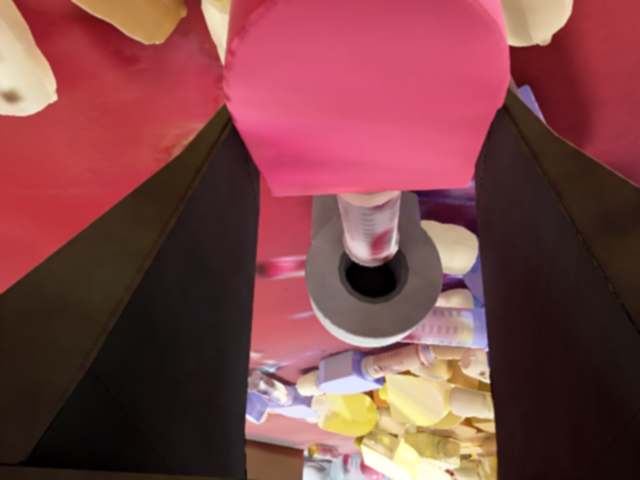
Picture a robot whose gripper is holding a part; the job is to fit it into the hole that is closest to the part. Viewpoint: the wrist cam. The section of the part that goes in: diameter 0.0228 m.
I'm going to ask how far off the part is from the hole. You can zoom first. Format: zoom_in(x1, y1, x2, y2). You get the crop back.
zoom_in(240, 90, 480, 330)
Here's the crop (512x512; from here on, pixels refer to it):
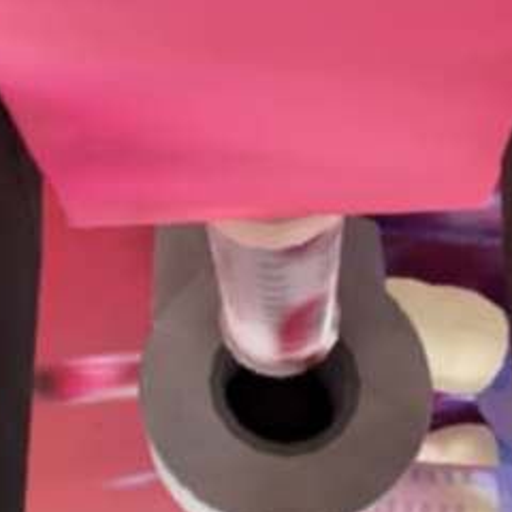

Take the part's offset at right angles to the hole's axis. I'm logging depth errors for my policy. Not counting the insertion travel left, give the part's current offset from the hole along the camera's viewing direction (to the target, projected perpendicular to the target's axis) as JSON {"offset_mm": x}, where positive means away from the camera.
{"offset_mm": 11.3}

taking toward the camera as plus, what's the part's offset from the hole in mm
-11.3 mm

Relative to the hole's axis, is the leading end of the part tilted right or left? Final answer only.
Right

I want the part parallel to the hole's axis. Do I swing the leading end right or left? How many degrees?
Left, 5.0°
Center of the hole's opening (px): x=284, y=382
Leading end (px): x=279, y=321
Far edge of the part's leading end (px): x=292, y=268
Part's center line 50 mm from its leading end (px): x=273, y=207
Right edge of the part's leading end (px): x=338, y=333
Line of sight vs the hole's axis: 16.5°
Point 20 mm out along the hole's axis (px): x=293, y=351
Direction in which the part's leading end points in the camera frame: [0.13, 0.34, 0.93]
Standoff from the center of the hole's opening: 0.0021 m
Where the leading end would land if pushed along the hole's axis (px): x=278, y=324
